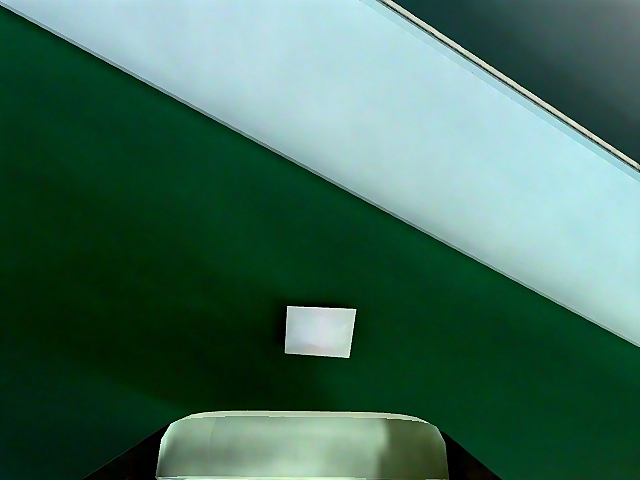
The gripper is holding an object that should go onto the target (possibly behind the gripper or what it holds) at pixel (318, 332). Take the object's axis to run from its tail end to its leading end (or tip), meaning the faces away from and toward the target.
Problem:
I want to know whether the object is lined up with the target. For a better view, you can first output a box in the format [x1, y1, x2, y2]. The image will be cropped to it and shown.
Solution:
[70, 90, 460, 480]
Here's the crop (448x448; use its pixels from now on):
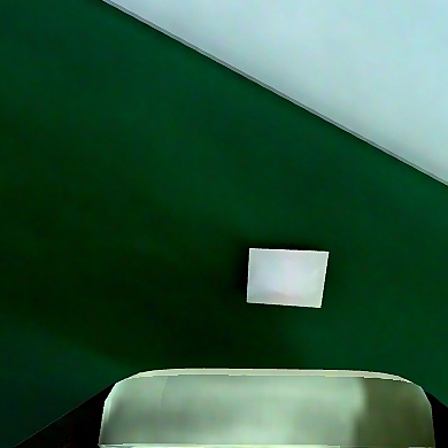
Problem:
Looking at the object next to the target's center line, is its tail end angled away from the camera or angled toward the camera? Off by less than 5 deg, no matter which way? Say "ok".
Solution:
away
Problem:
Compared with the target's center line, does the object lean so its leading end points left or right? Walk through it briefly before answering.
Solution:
Leading end at (269, 397)
10 mm back along its center line: (268, 446)
If it were straight, that would be at (265, 439)
The difference has a component of 3.5 px right
At about 4.57 px/mm, that's 3.5 / 4.57 = 0.8 mm
Its tail end leans asin(0.8 / 10) = 5° that way, so its leading end points left
Answer: left
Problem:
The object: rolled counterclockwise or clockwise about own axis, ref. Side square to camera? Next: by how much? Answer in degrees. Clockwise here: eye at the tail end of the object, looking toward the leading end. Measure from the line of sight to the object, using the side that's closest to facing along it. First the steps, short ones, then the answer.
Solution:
Across its leading end, its midline runs from (152, 396) to (385, 399)
Square to the camera, that would run from (152, 396) to (385, 399)
So it's rolled about 0°
Answer: 0 deg
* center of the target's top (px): (285, 278)
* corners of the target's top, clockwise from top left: (246, 247), (328, 252), (322, 308), (246, 302)
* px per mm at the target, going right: 3.4
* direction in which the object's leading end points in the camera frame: [0.01, -0.88, 0.47]
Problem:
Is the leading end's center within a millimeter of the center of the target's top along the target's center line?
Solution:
no
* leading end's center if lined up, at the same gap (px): (275, 398)
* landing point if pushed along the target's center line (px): (280, 277)
